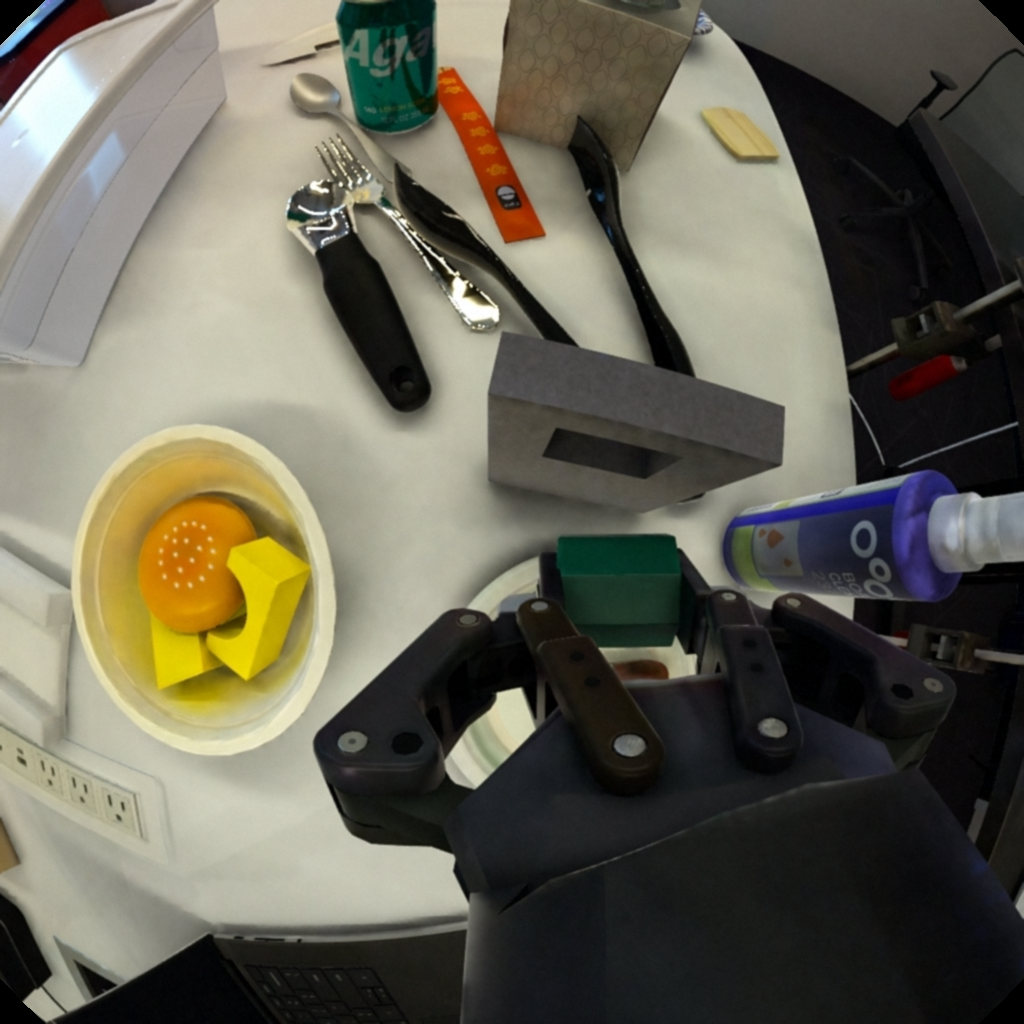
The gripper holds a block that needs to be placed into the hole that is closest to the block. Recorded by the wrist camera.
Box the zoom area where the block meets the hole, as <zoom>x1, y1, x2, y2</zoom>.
<zoom>500, 300, 830, 630</zoom>
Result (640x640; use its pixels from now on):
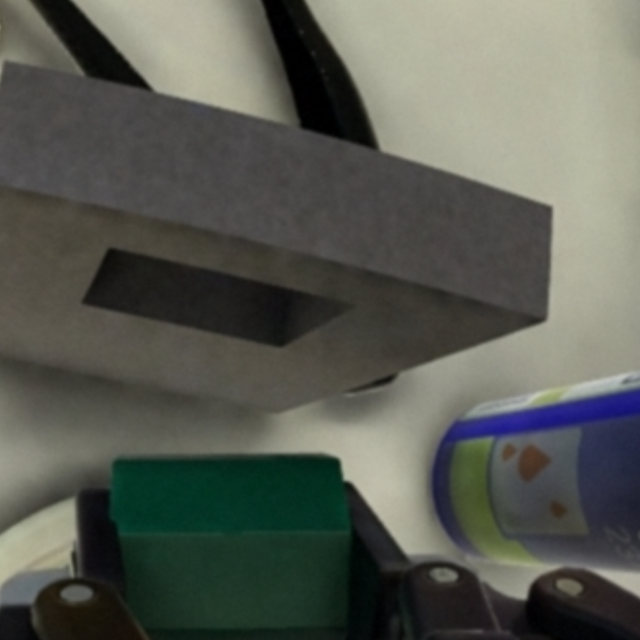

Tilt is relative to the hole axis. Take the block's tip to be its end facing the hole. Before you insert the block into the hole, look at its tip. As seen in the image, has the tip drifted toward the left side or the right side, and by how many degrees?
The left side, 10.3 degrees

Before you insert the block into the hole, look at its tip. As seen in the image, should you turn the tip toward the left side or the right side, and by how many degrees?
The right side, 10.3 degrees

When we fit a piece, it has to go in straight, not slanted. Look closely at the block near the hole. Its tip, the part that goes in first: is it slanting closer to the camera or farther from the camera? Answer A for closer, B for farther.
A

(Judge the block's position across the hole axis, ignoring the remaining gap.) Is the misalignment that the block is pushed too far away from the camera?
Yes

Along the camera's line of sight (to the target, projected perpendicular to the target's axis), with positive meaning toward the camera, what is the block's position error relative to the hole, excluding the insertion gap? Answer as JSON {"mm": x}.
{"mm": -10}

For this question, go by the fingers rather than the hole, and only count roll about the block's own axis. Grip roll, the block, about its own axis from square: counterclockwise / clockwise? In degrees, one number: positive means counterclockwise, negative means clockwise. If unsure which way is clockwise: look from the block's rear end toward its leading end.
6.8

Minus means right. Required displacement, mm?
8 mm

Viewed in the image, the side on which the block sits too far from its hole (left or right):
Right

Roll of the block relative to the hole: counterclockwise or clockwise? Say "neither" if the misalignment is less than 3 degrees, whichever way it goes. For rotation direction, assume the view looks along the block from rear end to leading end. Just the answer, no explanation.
Counterclockwise
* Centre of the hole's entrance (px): (206, 303)
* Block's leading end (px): (224, 456)
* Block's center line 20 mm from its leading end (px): (223, 566)
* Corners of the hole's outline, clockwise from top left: (108, 247), (357, 305), (280, 348), (80, 304)
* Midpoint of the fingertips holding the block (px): (210, 531)
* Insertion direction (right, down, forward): [0.19, -0.97, 0.12]
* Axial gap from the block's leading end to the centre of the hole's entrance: 25 mm
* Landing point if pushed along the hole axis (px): (246, 324)
